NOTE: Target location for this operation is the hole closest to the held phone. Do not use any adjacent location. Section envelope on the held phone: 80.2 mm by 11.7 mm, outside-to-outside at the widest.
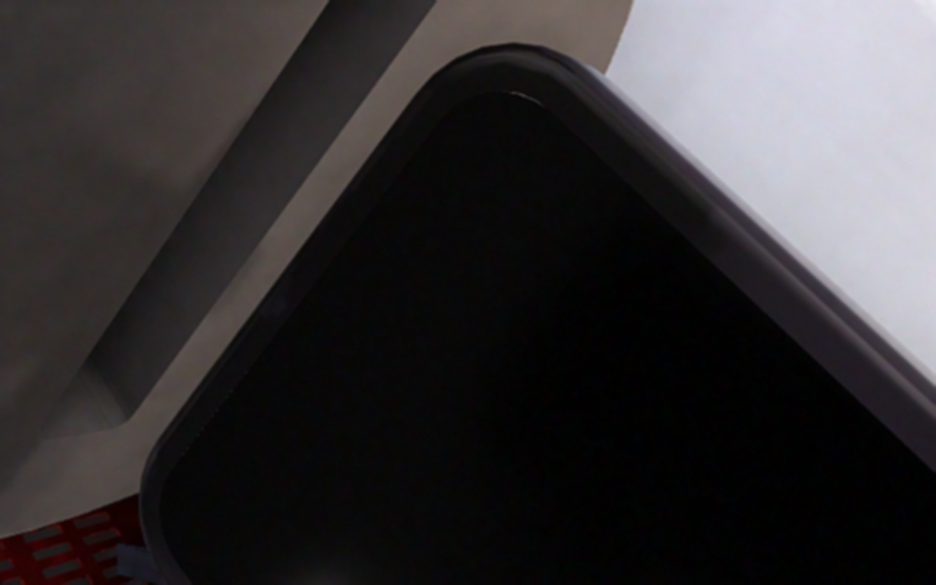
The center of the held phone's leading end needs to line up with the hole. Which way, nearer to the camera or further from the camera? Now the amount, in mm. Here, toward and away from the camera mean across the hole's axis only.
Nearer, 1.4 mm
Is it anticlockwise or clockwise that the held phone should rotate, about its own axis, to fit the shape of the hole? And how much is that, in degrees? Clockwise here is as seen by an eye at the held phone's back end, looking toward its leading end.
Anticlockwise, 1°
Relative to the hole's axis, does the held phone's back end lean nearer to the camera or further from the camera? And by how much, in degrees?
Further, 5°
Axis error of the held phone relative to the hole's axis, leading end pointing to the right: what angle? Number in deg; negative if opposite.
-4
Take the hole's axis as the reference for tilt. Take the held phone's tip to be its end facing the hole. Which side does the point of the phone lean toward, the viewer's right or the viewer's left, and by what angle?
The viewer's left, 4°
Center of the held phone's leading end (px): [297, 277]
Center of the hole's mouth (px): [236, 212]
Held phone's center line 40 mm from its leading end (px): [530, 542]
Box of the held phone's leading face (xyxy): [126, 41, 490, 470]
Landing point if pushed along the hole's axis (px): [247, 212]
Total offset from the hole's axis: 1.7 mm
